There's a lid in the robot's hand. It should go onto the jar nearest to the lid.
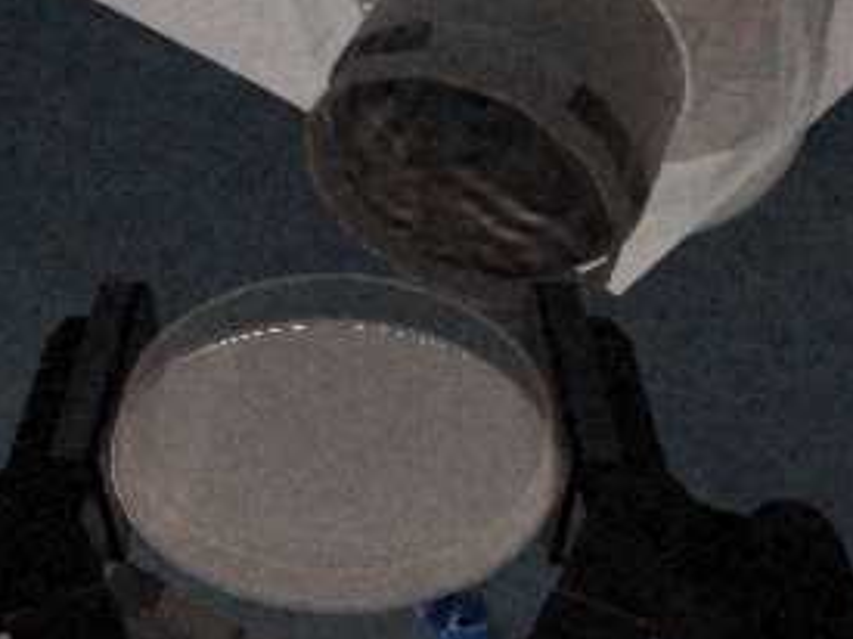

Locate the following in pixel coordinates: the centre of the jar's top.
(457, 200)
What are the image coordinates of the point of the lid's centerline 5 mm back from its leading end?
(335, 472)
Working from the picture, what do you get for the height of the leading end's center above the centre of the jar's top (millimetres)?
43.6 mm
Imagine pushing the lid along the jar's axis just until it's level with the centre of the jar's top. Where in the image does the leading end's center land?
(457, 210)
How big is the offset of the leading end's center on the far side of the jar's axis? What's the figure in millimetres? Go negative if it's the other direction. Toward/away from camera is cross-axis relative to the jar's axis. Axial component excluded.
+2.1
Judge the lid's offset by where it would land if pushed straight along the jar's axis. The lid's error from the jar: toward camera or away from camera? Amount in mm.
Away from camera, 2.1 mm.
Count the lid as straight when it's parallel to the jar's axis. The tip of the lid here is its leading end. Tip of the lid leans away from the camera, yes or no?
Yes
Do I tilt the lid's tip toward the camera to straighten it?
Yes.
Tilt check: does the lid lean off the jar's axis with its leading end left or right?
Left
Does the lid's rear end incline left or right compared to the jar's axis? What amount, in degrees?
Right, 19°
